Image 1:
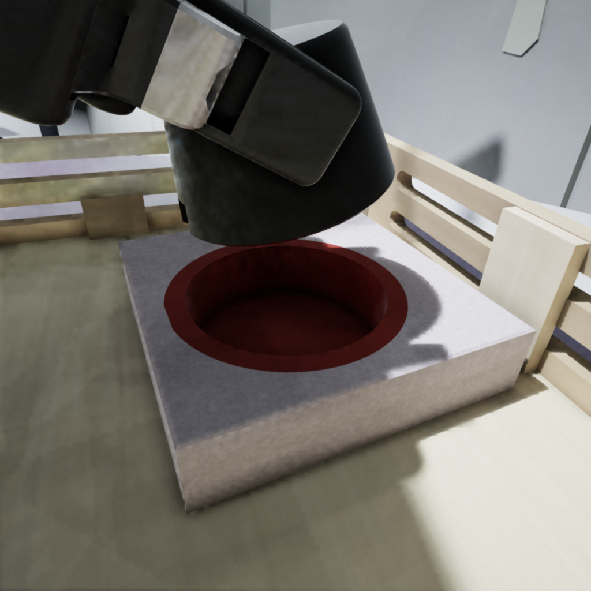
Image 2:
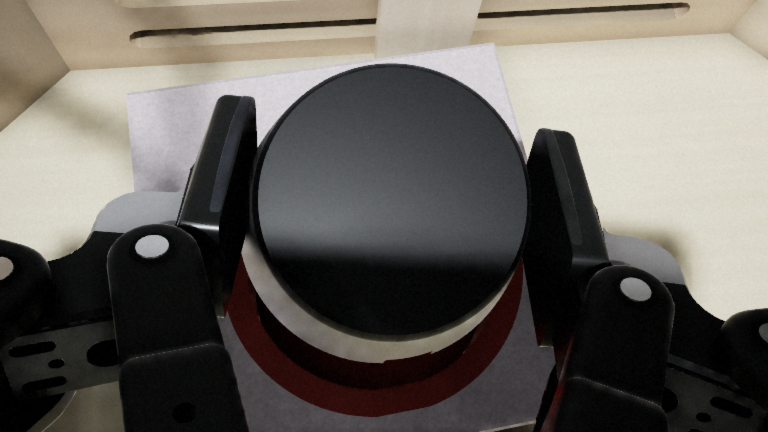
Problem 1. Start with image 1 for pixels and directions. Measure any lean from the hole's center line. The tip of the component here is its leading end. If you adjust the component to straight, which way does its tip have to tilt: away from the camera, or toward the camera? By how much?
Toward the camera, 4 degrees
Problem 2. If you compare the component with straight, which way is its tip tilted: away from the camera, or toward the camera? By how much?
Away from the camera, 4 degrees
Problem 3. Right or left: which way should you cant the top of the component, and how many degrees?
Right, 15 degrees
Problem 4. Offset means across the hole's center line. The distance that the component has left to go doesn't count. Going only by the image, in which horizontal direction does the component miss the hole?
Leftward
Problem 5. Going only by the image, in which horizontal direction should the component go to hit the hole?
Rightward
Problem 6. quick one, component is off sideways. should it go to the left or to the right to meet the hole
to the right
